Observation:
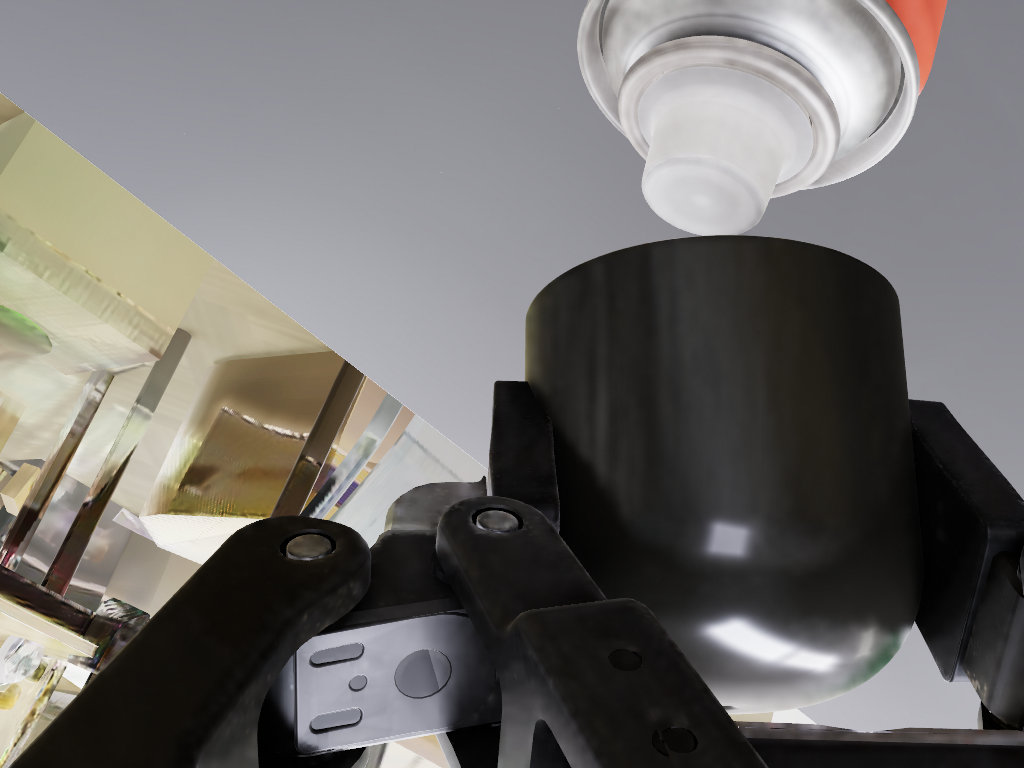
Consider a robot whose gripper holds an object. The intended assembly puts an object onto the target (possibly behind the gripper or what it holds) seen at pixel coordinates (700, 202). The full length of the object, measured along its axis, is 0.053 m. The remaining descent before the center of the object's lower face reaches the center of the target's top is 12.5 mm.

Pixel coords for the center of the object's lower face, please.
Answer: (708, 324)
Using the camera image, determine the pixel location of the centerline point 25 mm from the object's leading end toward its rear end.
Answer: (714, 493)
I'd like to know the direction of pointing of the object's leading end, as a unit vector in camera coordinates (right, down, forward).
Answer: [0.03, -0.92, 0.38]
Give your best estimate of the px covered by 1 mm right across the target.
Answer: 7.2
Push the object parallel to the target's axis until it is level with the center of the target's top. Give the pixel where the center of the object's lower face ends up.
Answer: (729, 253)
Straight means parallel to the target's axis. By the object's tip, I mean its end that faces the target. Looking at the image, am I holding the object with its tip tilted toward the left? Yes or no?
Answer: Yes
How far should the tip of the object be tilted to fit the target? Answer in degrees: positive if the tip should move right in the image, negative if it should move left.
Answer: +17.3°
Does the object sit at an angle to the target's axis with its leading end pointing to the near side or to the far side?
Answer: Near side
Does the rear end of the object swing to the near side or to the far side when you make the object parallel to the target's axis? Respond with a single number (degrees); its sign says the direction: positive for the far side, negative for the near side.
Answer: -3.8
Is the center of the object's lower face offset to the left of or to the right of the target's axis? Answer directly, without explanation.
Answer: Right
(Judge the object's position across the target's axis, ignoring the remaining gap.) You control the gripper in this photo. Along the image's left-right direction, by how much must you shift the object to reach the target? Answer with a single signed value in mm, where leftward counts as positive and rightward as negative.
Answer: +6.2 mm
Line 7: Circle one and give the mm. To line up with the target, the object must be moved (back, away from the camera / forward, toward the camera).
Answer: Forward, toward the camera, 10.2 mm
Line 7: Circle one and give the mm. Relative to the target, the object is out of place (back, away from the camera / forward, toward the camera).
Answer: Back, away from the camera, 10.2 mm
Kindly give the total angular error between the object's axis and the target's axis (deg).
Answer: 17.7°
